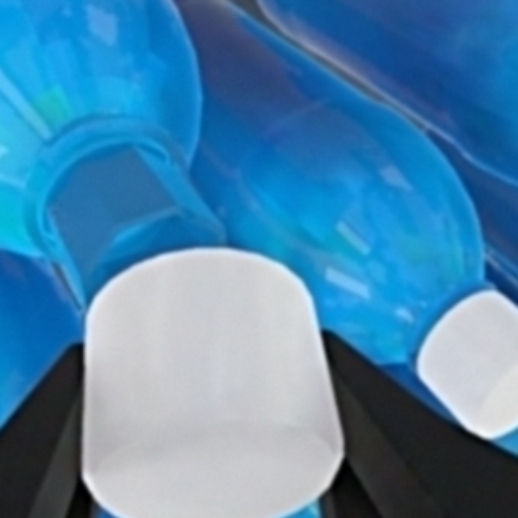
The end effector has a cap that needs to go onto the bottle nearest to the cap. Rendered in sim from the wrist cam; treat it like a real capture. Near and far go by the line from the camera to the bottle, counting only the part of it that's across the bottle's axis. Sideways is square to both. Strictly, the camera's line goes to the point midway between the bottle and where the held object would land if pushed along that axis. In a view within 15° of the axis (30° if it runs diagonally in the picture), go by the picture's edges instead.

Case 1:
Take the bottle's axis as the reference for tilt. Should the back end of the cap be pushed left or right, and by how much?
Right, 21°
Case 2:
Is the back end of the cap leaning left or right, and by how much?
Left, 21°
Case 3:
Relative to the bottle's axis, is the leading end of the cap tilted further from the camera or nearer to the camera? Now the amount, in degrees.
1 degree nearer
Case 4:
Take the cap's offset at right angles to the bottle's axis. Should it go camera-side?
No.
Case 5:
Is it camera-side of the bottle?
Yes.
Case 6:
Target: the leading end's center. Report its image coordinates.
(200, 328)
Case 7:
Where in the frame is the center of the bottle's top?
(157, 276)
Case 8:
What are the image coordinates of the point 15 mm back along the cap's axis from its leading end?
(209, 420)
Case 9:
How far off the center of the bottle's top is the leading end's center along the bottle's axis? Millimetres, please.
17.7 mm
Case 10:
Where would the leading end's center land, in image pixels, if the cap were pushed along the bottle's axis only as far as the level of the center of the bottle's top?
(154, 257)
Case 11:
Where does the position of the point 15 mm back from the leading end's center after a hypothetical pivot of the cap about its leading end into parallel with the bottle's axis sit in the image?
(249, 401)
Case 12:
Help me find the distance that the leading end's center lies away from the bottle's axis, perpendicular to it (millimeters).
3.8
